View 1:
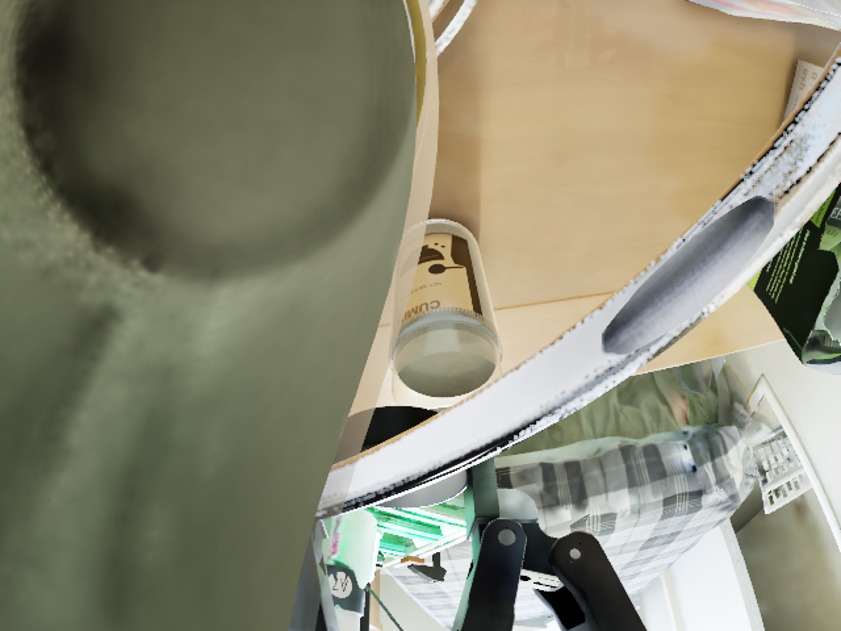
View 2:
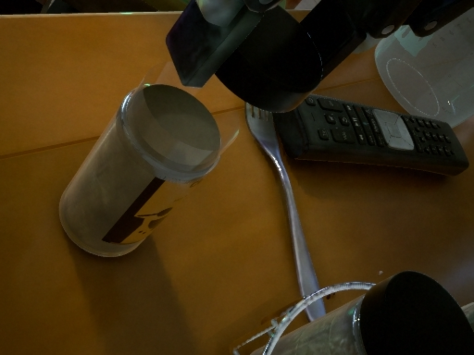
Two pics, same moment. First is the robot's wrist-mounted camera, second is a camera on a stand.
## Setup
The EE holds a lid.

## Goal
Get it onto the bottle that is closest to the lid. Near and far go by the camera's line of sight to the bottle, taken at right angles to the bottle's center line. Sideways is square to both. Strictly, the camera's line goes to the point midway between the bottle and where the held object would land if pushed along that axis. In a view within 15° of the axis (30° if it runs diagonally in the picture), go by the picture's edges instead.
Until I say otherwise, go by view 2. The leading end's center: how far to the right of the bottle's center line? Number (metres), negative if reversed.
+0.0066
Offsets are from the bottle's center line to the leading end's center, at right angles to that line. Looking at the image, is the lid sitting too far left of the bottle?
No
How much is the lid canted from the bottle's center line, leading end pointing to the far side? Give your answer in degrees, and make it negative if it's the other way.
+0.3
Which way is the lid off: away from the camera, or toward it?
away
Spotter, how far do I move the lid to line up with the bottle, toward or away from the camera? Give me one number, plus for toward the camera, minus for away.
+15.9 mm
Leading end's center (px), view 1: (400, 447)
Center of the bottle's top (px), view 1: (446, 366)
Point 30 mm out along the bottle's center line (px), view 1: (451, 434)
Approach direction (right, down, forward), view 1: [-0.02, -0.64, 0.76]
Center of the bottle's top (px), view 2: (178, 123)
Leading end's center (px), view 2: (253, 61)
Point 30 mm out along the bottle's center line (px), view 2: (219, 72)
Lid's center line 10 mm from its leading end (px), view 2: (269, 42)
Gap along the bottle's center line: 0.0320 m
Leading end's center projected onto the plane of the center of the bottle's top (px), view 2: (208, 113)
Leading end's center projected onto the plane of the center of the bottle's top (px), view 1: (401, 375)
